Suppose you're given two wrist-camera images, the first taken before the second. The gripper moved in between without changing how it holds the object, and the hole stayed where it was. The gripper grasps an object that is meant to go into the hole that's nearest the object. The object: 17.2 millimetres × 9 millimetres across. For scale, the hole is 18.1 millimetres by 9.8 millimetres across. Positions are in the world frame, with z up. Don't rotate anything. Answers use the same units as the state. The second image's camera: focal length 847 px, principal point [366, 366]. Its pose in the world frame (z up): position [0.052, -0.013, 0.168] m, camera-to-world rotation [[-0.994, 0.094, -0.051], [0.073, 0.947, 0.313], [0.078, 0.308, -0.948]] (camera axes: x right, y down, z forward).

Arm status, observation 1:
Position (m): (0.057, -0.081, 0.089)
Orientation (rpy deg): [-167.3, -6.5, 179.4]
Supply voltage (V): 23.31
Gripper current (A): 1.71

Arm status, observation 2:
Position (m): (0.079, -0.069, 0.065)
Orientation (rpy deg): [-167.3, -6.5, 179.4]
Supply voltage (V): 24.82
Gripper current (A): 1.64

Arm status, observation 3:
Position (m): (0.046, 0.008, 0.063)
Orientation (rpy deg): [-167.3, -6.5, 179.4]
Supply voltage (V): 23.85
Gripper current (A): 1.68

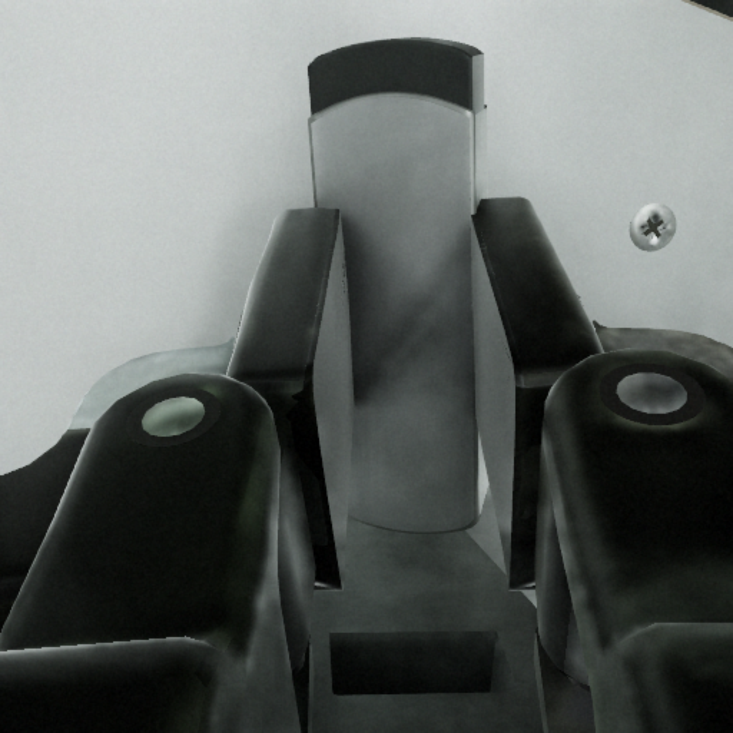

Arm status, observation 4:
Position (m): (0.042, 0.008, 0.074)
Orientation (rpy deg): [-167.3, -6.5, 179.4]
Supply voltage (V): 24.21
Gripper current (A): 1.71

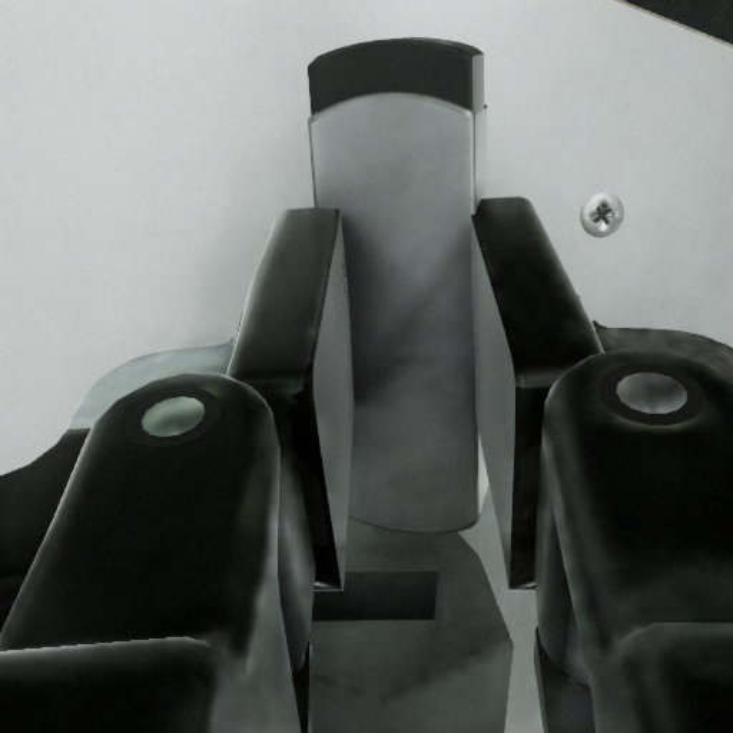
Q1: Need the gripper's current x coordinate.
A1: 0.042 m
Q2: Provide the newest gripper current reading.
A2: 1.71 A
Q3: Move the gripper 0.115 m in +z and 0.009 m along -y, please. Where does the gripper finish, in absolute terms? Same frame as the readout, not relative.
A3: (0.042, -0.001, 0.189)
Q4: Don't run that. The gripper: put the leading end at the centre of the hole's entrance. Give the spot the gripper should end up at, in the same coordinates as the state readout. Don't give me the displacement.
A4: (0.049, 0.012, 0.084)
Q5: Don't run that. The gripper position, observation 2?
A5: (0.079, -0.069, 0.065)
